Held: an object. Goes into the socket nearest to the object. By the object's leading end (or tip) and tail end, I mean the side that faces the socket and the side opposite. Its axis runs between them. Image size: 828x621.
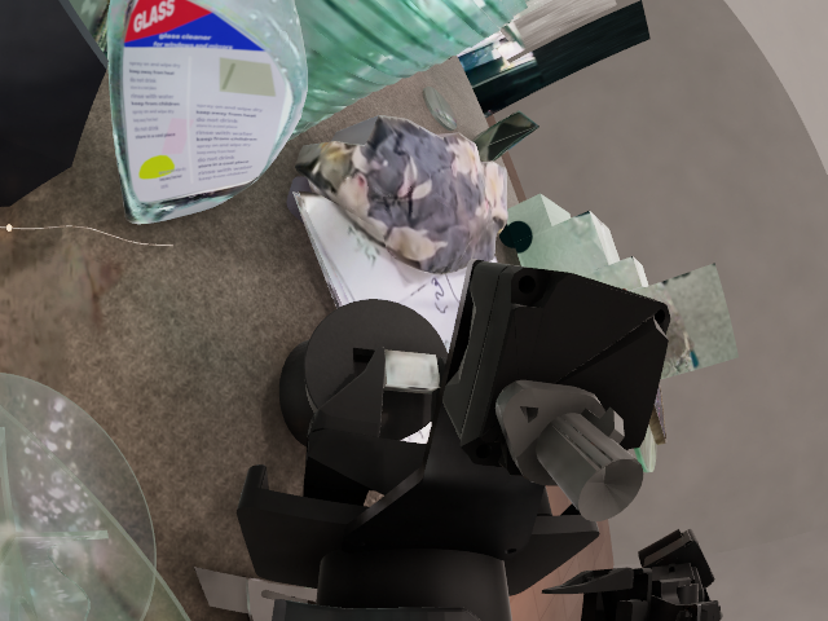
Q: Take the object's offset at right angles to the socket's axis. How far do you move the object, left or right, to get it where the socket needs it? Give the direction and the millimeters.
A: 12.3 mm left

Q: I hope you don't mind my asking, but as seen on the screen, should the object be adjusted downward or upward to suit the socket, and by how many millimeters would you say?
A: Upward, 6.5 mm
